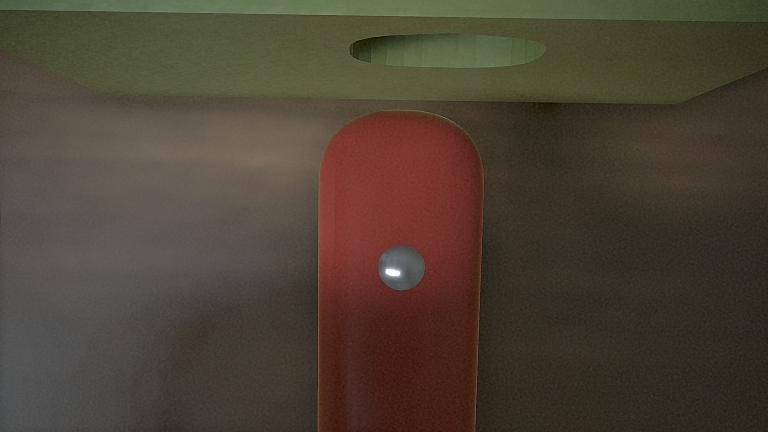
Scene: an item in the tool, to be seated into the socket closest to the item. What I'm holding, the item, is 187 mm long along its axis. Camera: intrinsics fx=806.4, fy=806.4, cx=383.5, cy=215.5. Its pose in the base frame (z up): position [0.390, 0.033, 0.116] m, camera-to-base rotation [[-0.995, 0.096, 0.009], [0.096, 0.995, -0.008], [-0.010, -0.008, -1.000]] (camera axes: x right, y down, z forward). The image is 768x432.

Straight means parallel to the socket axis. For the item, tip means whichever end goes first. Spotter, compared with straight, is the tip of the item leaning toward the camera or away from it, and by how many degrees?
Away from the camera, 4.2°

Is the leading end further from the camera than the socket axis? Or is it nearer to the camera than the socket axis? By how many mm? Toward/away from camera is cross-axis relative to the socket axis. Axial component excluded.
0.4 mm nearer

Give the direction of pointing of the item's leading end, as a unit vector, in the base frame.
[-0.12, -0.99, -0.07]

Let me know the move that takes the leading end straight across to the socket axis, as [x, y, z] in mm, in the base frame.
[-4.3, 0.5, -0.2]

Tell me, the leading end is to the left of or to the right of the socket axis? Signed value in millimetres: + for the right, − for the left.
-4.4

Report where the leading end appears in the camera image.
(402, 112)

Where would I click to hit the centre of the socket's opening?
(446, 52)

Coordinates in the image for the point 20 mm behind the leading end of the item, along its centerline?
(398, 309)

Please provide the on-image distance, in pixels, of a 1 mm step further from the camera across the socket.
2.1

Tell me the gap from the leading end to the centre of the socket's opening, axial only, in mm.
6.3

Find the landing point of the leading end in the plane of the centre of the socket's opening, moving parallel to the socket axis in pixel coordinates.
(403, 51)
